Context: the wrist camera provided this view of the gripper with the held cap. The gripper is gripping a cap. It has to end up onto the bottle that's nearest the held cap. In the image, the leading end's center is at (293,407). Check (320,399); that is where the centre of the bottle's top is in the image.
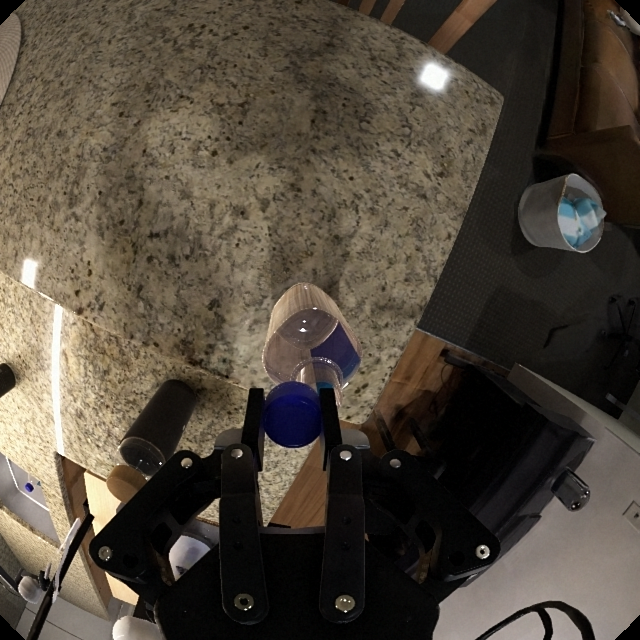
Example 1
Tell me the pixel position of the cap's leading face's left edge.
(264,409)
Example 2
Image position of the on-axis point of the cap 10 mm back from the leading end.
(293,416)
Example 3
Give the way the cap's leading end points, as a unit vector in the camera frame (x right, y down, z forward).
[-0.08, -0.14, 0.99]
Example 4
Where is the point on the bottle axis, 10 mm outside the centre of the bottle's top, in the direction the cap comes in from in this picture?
(321,409)
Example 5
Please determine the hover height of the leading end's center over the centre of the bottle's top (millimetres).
8.1
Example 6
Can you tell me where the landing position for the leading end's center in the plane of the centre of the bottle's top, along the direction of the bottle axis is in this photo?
(292,399)
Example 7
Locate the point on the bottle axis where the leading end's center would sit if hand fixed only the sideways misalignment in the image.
(321,407)
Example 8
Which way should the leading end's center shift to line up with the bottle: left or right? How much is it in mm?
14.9 mm right
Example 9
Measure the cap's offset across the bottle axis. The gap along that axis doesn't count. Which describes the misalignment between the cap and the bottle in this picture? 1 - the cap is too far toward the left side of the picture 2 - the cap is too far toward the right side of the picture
1
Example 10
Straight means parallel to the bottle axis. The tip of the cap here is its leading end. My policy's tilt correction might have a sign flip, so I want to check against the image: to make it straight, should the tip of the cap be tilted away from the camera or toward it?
The tip should be tilted toward the camera.
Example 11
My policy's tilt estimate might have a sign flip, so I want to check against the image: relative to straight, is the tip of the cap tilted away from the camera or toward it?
The tip is tilted away from the camera.
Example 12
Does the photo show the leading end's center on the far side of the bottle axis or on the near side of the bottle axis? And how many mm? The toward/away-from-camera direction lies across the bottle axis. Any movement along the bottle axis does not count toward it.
1.5 mm to the near side
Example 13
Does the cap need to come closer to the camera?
No.
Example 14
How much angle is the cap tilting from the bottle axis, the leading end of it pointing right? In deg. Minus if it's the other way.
0.1
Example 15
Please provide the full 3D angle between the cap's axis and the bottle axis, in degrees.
8.4
